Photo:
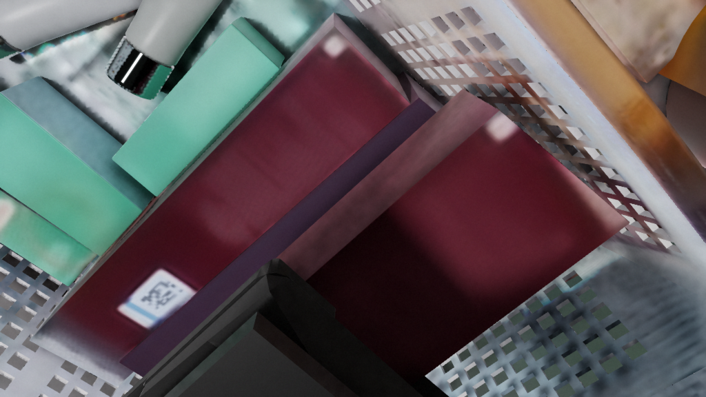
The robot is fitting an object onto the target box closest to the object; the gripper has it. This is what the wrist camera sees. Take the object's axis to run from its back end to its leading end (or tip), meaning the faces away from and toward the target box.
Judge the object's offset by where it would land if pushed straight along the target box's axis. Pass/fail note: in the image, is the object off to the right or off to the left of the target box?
Off to the right

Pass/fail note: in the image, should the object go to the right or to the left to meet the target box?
To the left

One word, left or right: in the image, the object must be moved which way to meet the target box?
left

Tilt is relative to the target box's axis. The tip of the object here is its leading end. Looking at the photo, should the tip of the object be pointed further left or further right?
It should be pointed further left.

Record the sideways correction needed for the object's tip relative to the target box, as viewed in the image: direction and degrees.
Left, 3°

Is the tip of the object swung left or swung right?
It's swung right.

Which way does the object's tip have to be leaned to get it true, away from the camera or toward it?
Toward

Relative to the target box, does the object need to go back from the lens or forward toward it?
Back from the lens, 9.0 mm.

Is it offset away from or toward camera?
Toward

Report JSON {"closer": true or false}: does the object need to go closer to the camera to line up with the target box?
{"closer": false}
